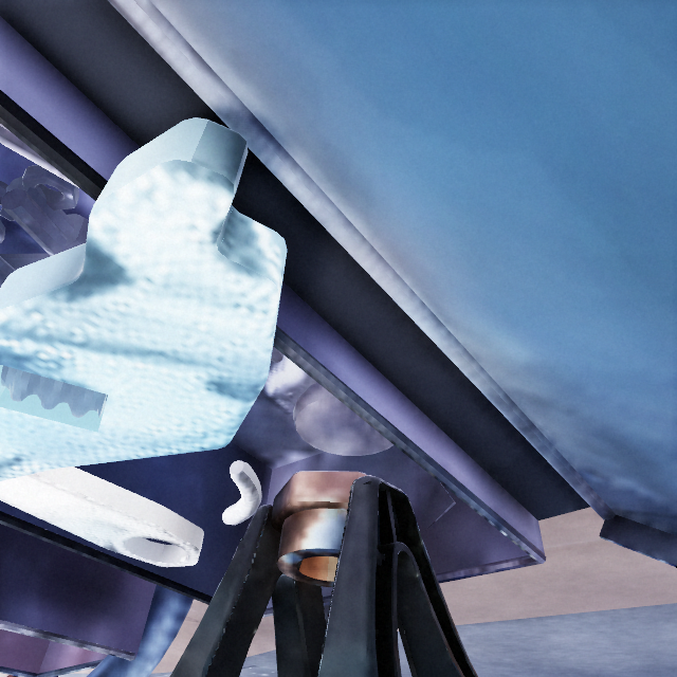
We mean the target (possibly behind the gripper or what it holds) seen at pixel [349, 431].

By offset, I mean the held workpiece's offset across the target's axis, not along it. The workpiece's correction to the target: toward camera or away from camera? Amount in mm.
Away from camera, 13 mm.

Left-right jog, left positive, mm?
-2 mm

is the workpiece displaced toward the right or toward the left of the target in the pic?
toward the left

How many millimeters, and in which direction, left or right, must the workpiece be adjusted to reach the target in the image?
2 mm, right
